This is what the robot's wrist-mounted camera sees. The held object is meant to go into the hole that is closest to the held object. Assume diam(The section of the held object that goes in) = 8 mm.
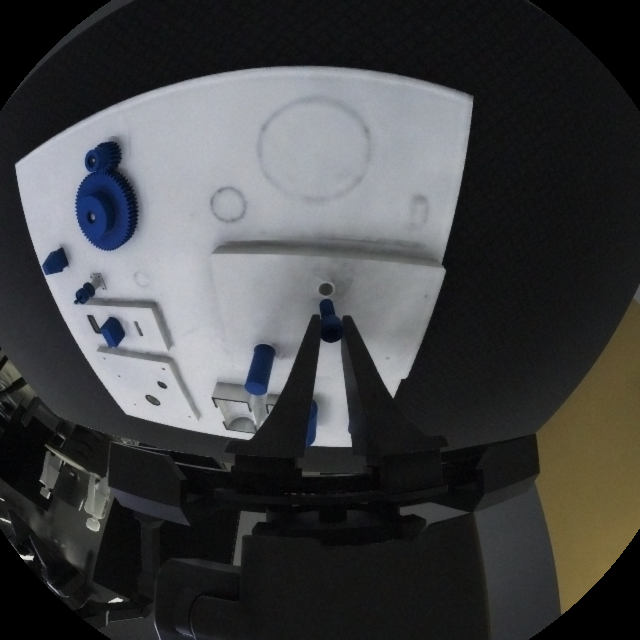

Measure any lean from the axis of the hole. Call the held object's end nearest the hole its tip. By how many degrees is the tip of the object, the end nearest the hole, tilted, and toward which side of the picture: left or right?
7° to the left
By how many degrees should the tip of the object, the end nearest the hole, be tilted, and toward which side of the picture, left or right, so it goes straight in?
7° to the right
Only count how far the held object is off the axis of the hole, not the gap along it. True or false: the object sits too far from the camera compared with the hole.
True
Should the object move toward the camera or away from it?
toward
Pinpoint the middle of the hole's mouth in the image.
(326, 289)
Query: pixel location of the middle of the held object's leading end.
(326, 304)
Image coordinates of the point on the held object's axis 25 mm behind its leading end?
(331, 330)
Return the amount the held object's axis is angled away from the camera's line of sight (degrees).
33 degrees
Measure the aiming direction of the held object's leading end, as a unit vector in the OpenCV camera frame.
[-0.09, -0.59, 0.80]
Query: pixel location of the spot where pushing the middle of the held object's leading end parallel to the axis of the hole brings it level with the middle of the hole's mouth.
(326, 292)
